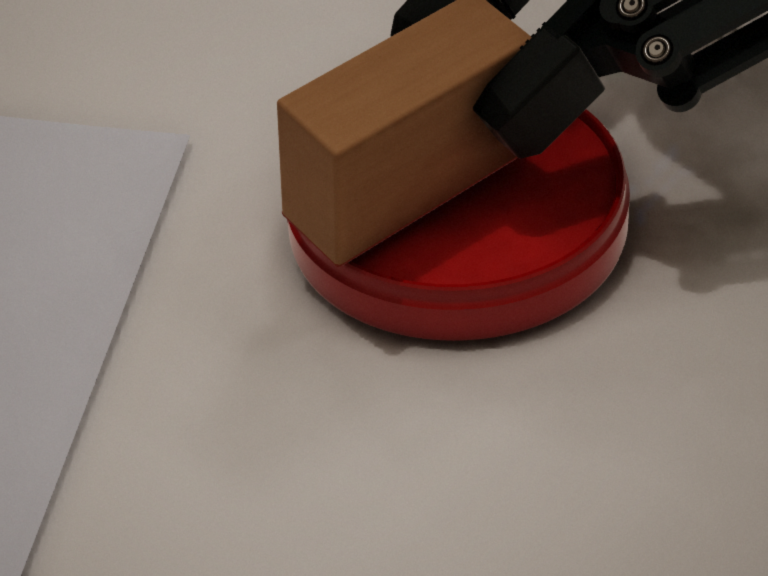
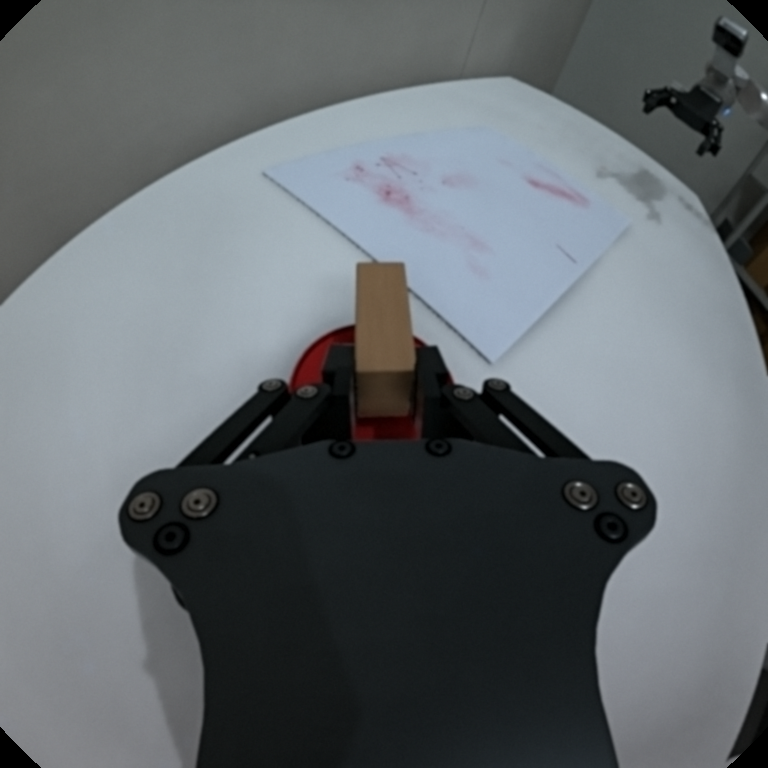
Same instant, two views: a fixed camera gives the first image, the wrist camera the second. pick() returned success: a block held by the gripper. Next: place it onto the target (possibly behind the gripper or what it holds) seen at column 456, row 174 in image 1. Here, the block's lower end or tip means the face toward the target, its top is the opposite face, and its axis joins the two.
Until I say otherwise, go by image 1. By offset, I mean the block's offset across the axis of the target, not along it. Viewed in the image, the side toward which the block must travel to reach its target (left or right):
Right
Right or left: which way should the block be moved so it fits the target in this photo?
right
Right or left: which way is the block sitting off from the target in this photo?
left
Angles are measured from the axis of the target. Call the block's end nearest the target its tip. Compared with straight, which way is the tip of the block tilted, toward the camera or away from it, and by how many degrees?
Away from the camera, 7°
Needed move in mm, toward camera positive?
-6 mm
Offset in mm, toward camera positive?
6 mm
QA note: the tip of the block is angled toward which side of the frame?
Left
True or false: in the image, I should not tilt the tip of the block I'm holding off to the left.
True
